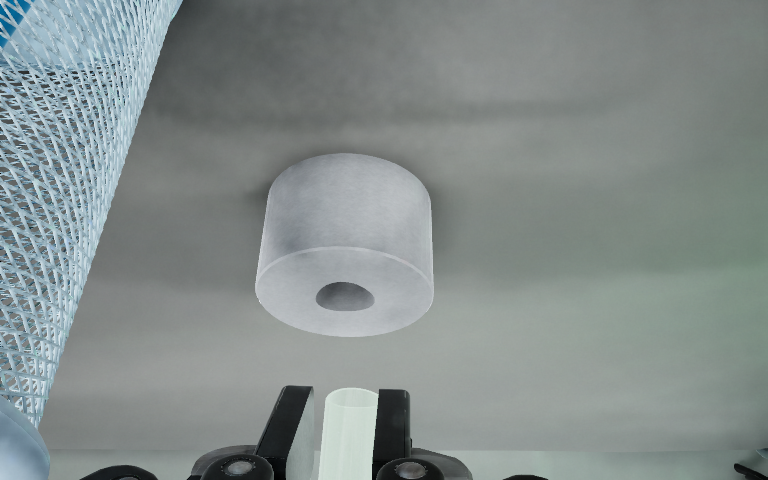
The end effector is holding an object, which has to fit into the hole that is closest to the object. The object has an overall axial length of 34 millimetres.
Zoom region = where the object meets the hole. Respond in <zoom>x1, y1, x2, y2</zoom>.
<zoom>240, 210, 510, 480</zoom>
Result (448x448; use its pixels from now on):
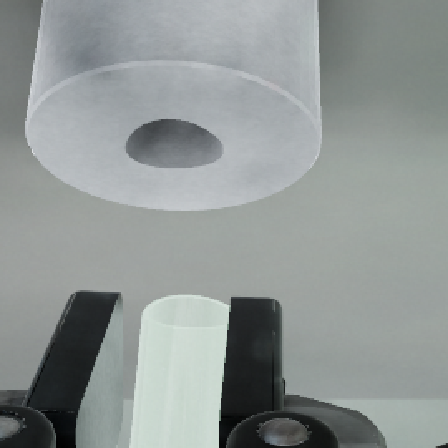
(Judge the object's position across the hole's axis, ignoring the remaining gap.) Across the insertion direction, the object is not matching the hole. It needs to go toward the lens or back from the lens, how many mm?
Toward the lens, 5.3 mm.
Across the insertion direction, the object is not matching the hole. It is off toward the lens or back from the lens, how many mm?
Back from the lens, 5.3 mm.
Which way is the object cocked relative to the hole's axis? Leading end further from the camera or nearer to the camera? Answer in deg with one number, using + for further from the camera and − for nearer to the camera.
-1.3
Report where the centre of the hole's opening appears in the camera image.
[173, 145]
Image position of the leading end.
[191, 313]
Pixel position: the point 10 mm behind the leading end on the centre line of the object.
[187, 379]
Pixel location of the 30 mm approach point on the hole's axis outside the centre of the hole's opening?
[163, 324]
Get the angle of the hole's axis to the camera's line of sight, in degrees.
60.5
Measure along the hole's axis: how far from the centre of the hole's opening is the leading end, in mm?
26.1 mm
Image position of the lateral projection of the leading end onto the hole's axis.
[165, 299]
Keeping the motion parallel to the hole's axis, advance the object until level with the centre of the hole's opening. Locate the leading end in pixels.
[197, 162]
